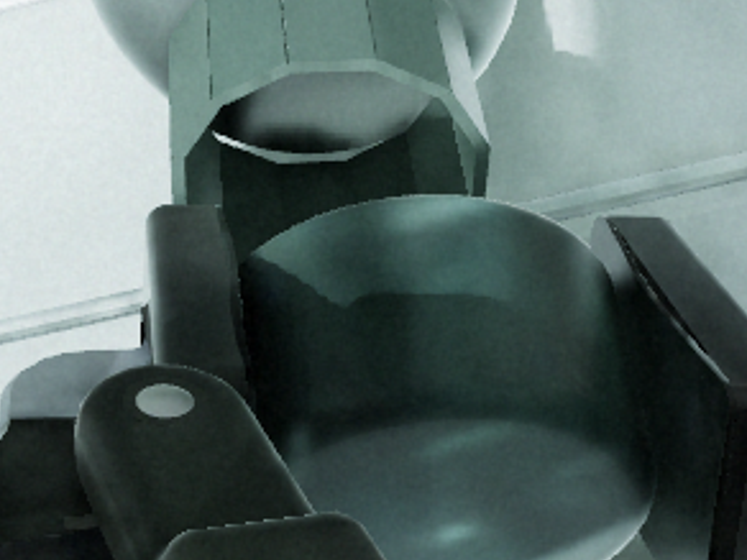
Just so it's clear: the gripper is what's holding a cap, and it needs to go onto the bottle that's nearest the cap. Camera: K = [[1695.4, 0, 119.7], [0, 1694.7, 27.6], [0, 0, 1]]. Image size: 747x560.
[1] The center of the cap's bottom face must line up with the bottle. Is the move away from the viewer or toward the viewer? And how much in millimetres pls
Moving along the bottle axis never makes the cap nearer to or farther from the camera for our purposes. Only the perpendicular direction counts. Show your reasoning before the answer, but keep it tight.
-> Leading end at (408, 307), bottle at (328, 183)
Gap along the axis ≈ 15.6 mm
Pushed straight on, it lands at (389, 195)
Its miss has a component of 20.7 px away from the viewer
Scale that way ≈ 7.13 px/mm
Offset = 20.7 / 7.13 = 2.9 mm
Answer: Toward, 2.9 mm
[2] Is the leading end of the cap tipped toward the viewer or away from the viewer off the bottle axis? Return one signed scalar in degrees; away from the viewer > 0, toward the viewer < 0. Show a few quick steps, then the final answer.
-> Leading end at (408, 307)
20 mm back along its center line: (438, 490)
If it were straight, that would be at (438, 478)
The difference has a component of 13.1 px away from the viewer
At about 7.22 px/mm, that's 13.1 / 7.22 = 1.8 mm
Its tail end leans asin(1.8 / 20) = 5° that way, so its leading end points toward the viewer
Answer: -5
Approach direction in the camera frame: [0.01, -0.61, 0.79]
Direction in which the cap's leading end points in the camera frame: [0.00, -0.68, 0.74]
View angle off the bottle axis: 43°
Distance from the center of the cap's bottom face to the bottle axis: 6.6 mm
